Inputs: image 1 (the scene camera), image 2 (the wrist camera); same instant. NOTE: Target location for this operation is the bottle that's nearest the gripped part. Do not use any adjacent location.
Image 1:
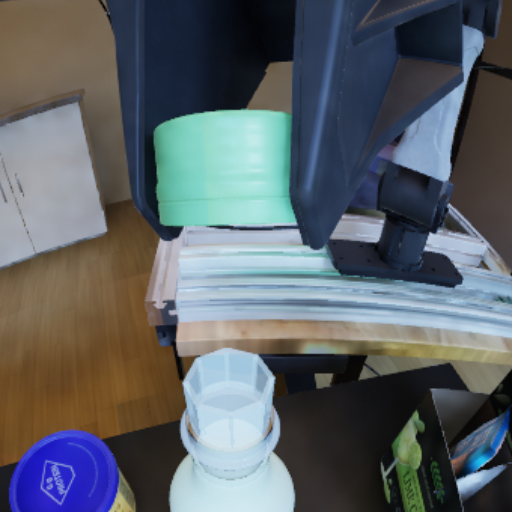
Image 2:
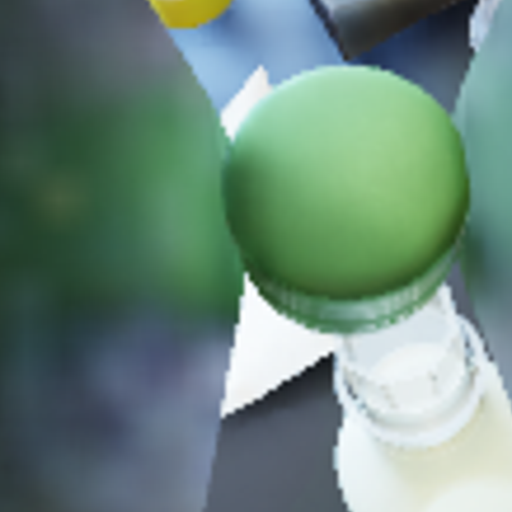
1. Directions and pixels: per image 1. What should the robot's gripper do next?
Swing the gripped part's back end 19.3° toward the camera, pivoting on its leading end. Shift the gripped part 2 mm left and 5 mm toward the camera. Then push it straight on.
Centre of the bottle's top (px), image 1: [228, 379]
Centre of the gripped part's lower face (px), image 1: [238, 216]
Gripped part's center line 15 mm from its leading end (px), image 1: [234, 131]
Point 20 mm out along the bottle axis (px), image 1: [226, 310]
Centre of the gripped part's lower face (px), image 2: [347, 227]
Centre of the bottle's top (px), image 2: [393, 324]
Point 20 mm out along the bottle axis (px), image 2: [368, 258]
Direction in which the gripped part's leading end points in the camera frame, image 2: [0.02, 0.36, 0.93]
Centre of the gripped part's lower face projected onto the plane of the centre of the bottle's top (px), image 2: [398, 357]
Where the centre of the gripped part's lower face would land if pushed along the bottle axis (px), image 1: [238, 362]
